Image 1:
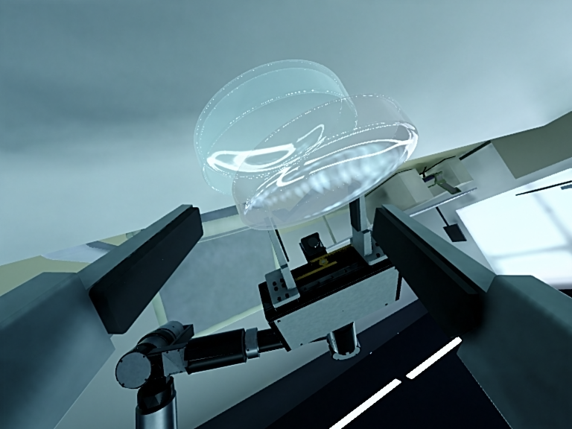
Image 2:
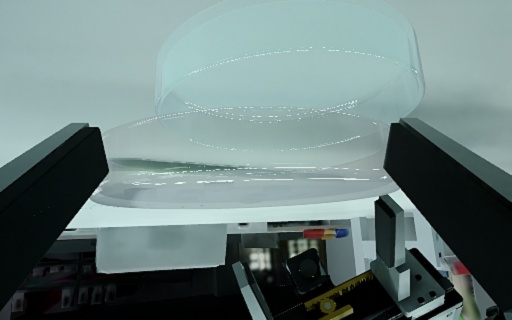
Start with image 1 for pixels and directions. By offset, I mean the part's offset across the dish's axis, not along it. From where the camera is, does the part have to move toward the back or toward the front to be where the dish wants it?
front

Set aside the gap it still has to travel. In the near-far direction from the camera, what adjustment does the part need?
Move it nearer the camera.

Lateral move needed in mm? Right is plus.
-15.5 mm

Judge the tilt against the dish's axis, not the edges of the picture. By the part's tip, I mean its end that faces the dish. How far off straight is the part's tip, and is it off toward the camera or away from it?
2°, away from the camera

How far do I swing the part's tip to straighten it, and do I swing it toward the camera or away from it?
2°, toward the camera
